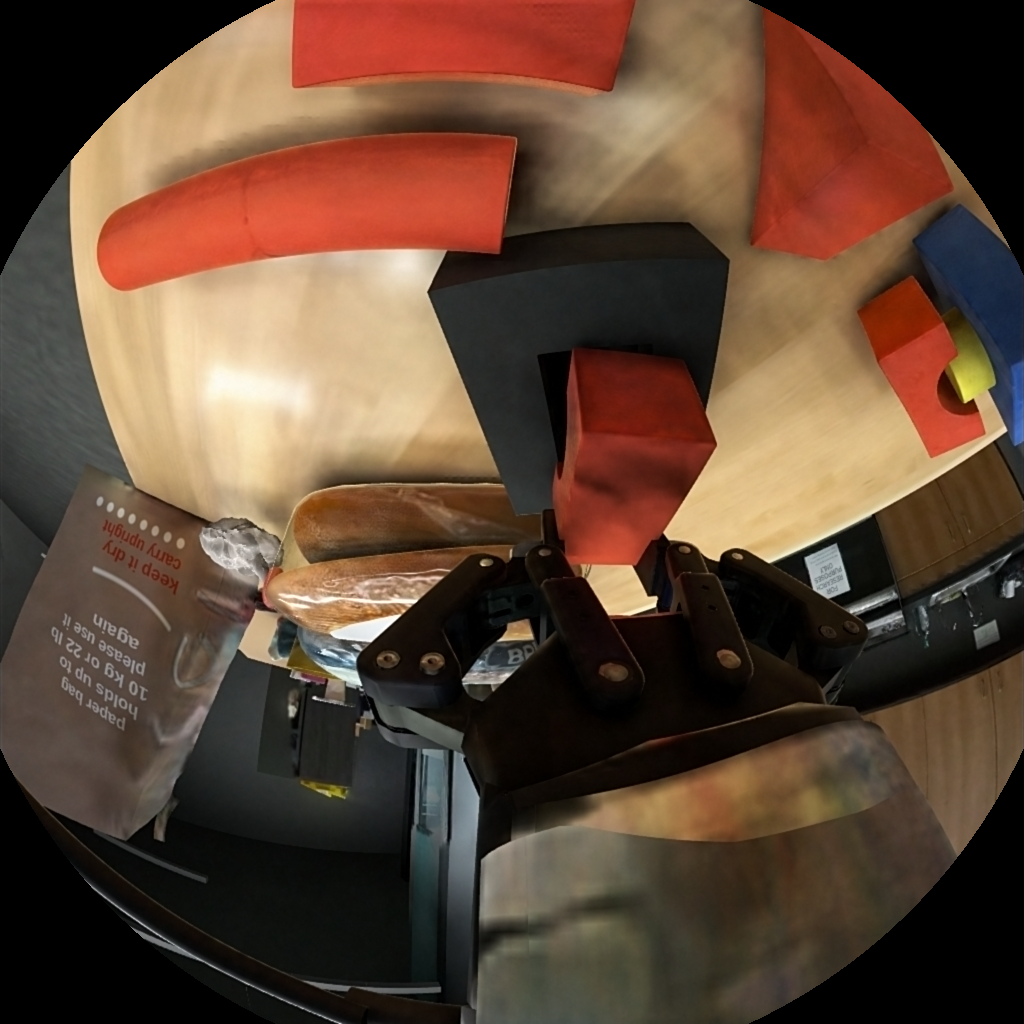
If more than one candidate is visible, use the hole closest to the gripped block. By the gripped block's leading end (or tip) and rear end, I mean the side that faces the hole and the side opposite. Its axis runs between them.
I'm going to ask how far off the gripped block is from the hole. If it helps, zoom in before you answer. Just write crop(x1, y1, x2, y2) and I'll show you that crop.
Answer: crop(470, 250, 780, 560)
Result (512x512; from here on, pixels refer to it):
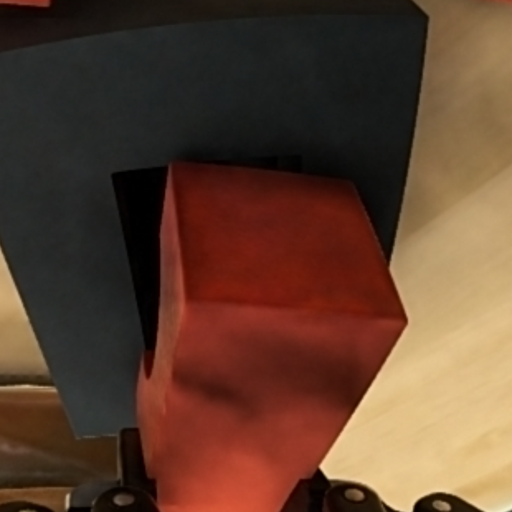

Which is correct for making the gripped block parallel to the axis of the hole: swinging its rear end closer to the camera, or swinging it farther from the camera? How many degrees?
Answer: Farther, 1 degree

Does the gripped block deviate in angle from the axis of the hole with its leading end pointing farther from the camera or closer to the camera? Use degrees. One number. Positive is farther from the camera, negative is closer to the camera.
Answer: 1

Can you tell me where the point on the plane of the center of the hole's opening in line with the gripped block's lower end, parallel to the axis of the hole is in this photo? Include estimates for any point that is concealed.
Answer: (227, 292)

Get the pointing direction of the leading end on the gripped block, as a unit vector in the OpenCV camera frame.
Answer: [0.04, -0.85, 0.53]

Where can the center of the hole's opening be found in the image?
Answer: (215, 294)

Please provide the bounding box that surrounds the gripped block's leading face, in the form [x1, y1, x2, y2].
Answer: [136, 158, 352, 398]

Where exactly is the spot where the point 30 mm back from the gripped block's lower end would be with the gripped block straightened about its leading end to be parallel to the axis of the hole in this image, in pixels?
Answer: (246, 410)

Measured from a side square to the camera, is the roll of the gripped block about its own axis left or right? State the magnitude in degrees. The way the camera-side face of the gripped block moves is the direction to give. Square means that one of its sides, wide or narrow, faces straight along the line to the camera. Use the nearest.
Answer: Right, 17 degrees

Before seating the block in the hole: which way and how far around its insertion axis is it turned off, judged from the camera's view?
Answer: clockwise 12°

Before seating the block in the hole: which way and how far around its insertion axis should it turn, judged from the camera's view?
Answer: counterclockwise 12°

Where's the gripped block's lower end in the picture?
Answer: (229, 300)

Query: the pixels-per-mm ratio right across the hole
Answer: 4.3

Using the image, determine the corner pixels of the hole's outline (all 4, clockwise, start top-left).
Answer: (110, 172), (302, 154), (285, 382), (153, 393)

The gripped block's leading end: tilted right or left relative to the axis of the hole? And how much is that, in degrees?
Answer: Right, 1 degree

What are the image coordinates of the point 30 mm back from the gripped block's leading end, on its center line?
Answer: (244, 409)
